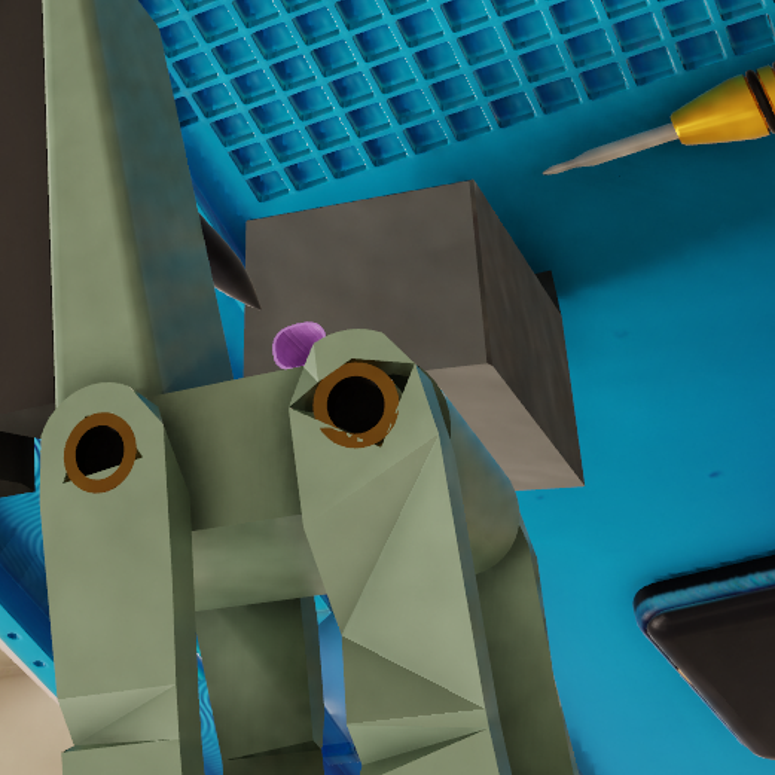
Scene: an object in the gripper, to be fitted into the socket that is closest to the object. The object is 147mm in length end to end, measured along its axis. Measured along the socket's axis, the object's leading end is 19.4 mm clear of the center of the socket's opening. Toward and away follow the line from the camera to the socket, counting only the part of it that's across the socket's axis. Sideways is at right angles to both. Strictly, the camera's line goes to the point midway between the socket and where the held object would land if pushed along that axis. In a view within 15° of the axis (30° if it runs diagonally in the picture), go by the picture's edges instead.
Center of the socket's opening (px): [299, 345]
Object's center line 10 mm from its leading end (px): [237, 285]
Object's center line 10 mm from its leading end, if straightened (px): [233, 281]
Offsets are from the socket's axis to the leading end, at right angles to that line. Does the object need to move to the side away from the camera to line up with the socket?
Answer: Yes
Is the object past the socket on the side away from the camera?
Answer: No
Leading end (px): [259, 308]
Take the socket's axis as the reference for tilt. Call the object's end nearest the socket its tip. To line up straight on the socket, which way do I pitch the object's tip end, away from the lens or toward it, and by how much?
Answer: Toward the lens, 6°
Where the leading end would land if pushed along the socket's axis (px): [307, 357]
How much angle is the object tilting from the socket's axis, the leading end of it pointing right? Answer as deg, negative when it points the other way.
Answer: 0
